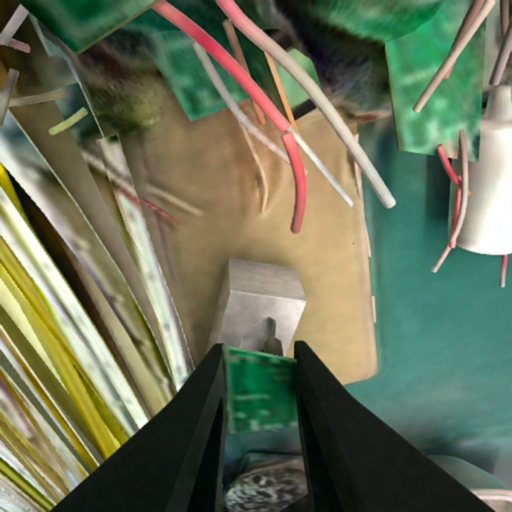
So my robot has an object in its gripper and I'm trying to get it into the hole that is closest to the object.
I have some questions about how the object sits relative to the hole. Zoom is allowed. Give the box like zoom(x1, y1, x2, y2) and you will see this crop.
zoom(170, 240, 340, 410)
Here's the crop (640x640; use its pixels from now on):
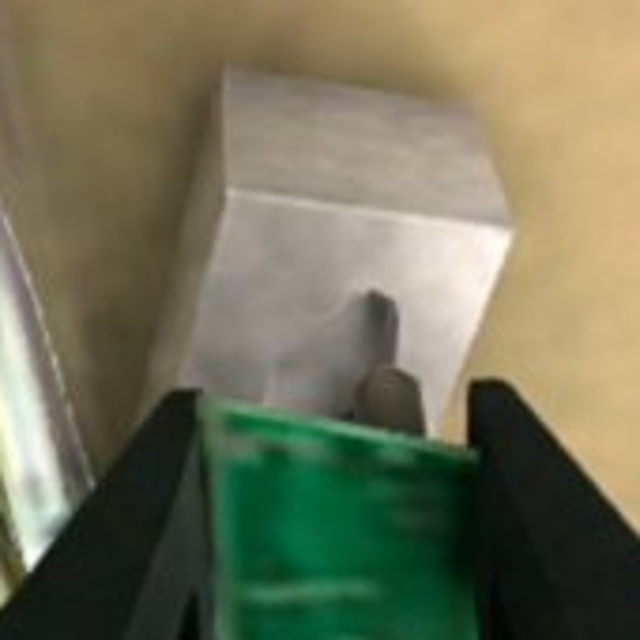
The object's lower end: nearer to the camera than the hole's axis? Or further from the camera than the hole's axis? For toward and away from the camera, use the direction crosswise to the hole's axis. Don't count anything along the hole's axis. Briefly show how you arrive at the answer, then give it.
Leading end at (337, 482), hole at (321, 409)
Gap along the axis ≈ 13.8 mm
Pushed straight in, it lands at (323, 370)
Its miss has a component of 38.9 px nearer to the camera
Scale that way ≈ 7.47 px/mm
Offset = 38.9 / 7.47 = 5.2 mm
Final answer: Nearer
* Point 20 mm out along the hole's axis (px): (342, 582)
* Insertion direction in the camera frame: [-0.09, -0.51, 0.85]
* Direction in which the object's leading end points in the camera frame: [-0.08, -0.50, 0.86]
